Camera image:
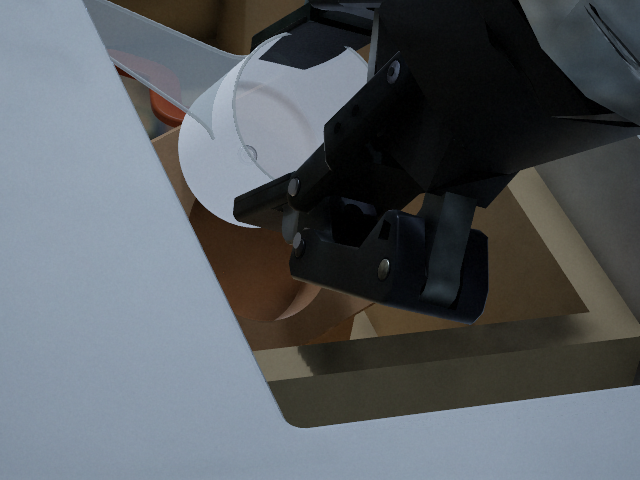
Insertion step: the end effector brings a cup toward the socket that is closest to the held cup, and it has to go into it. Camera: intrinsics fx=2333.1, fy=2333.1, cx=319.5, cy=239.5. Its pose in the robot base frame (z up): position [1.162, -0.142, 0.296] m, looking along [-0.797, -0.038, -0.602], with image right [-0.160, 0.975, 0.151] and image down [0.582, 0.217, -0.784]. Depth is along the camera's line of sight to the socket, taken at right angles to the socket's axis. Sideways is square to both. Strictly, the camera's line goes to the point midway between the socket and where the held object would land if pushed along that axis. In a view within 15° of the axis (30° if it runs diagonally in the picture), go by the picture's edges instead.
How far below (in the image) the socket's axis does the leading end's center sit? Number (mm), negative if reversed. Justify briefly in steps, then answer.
Leading end at (246,155), socket at (260,241)
Gap along the axis ≈ 3.9 mm
Pushed straight in, it lands at (240,158)
Its miss has a component of 83.6 px toward the top of the picture
Scale that way ≈ 3.39 px/mm
Offset = 83.6 / 3.39 = 24.7 mm
Answer: -24.7
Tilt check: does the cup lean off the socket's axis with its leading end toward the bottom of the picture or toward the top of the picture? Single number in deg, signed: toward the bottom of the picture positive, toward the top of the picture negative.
+3
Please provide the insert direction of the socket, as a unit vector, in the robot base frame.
[-0.50, -0.45, -0.74]
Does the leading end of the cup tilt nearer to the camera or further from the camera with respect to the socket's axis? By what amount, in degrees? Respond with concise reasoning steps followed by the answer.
If it were straight, the cup would be seen about 30° from end-on
It's seen about 26° from end-on
Its rear end leans 30 - 26 = 4° nearer to the camera, so its leading end points further from the camera
Answer: further, 4°
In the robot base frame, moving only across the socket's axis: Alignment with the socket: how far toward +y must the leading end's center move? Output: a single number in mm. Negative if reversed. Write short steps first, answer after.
Move toward the bottom of the picture ≈ 24.7 mm, along [0.44, 0.61, -0.66]
Move further from the camera ≈ -6.0 mm, along [-0.75, 0.66, 0.11]
y: 24.7 × 0.61 + -6.0 × 0.66 = 11.1 mm
Answer: +11.1
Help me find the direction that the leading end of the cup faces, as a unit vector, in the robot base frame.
[-0.52, -0.38, -0.76]
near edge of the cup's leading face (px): (185,184)
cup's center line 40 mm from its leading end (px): (299,120)
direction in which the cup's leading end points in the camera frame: [-0.40, 0.21, 0.89]
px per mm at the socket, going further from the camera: 3.0
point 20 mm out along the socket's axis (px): (291,228)
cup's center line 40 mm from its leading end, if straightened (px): (309,123)
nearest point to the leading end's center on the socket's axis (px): (266,239)
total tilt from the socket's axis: 4°
